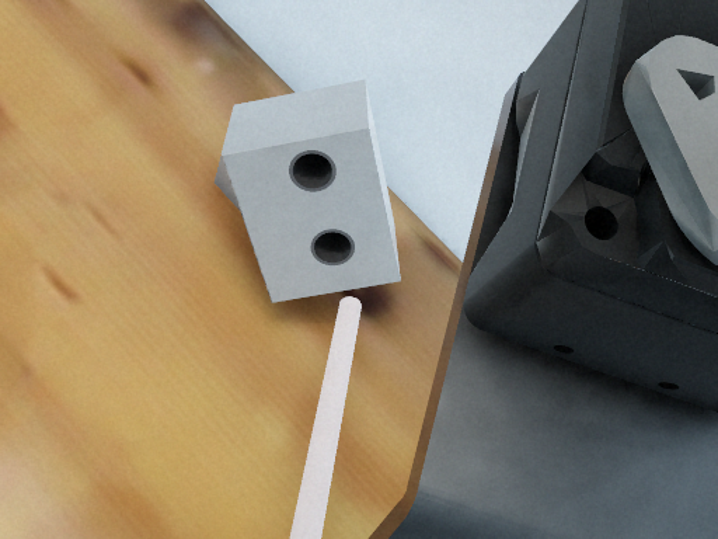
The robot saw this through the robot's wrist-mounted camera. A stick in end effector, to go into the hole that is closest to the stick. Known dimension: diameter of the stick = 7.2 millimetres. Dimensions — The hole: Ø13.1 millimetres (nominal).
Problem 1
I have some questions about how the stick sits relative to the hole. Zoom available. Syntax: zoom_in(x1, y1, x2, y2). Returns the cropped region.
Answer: zoom_in(230, 190, 420, 380)
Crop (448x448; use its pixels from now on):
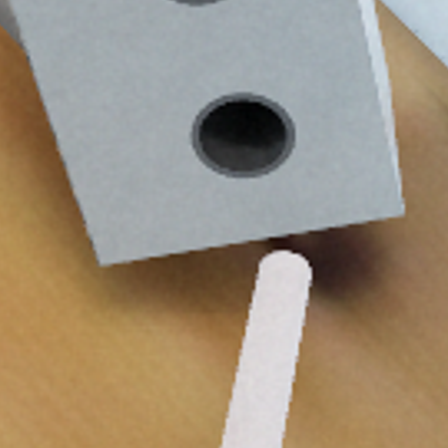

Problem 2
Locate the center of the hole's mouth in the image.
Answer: x=243, y=136

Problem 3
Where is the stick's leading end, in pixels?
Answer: x=285, y=269

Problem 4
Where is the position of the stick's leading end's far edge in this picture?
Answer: x=285, y=290

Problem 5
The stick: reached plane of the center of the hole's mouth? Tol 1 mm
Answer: no

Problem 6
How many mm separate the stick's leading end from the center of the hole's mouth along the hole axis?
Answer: 28 mm

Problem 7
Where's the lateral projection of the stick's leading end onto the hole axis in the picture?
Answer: x=242, y=250

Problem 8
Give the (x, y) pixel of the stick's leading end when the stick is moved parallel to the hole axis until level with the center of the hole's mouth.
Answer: x=283, y=155

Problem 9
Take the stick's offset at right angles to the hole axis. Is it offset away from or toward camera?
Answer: Away

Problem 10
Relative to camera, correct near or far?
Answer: Near
